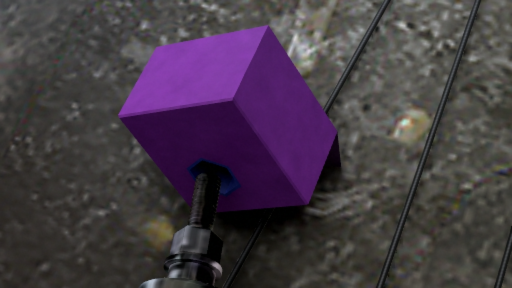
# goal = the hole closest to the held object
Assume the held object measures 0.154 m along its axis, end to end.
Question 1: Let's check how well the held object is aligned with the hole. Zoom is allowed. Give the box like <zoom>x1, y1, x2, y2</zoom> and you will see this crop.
<zoom>140, 98, 330, 288</zoom>
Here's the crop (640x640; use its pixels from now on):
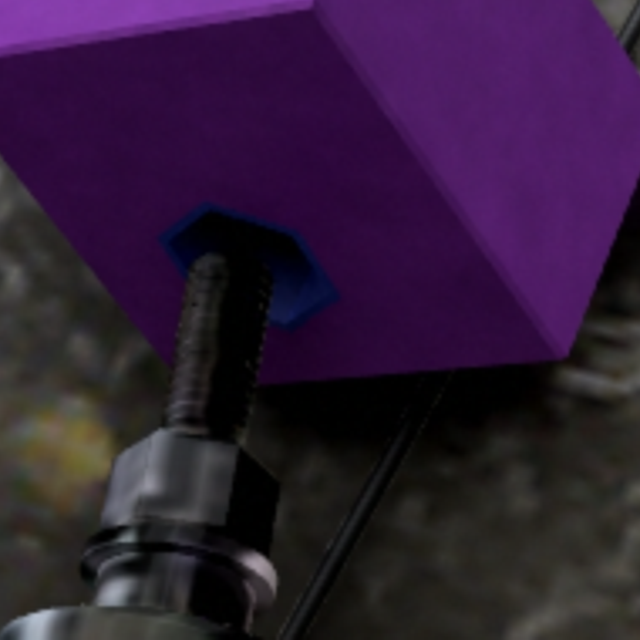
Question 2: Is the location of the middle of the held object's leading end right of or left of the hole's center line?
left
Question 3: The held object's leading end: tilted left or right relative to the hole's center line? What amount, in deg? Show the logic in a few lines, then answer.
Leading end at (233, 266)
30 mm back along its center line: (177, 581)
If it were straight, that would be at (103, 539)
The difference has a component of 84.9 px right
At about 12.11 px/mm, that's 84.9 / 12.11 = 7.0 mm
Its back end leans asin(7.0 / 30) = 13° that way, so its leading end points left
Answer: left, 13°
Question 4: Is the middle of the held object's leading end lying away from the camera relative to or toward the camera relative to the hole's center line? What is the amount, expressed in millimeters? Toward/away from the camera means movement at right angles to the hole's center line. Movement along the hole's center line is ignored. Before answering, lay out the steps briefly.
Leading end at (233, 266), hole at (248, 267)
Gap along the axis ≈ 2.1 mm
Pushed straight in, it lands at (241, 248)
Its miss has a component of 14.4 px toward the camera
Scale that way ≈ 6.47 px/mm
Offset = 14.4 / 6.47 = 2.2 mm
Answer: toward, 2.2 mm
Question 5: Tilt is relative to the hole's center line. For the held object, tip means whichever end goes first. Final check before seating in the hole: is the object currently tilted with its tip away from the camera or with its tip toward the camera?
It is tilted with its tip 5° toward the camera.
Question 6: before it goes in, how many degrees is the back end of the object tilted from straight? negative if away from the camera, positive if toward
-5°
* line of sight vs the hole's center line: 56°
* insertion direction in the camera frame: [0.33, -0.73, 0.60]
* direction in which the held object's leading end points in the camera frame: [0.14, -0.86, 0.50]
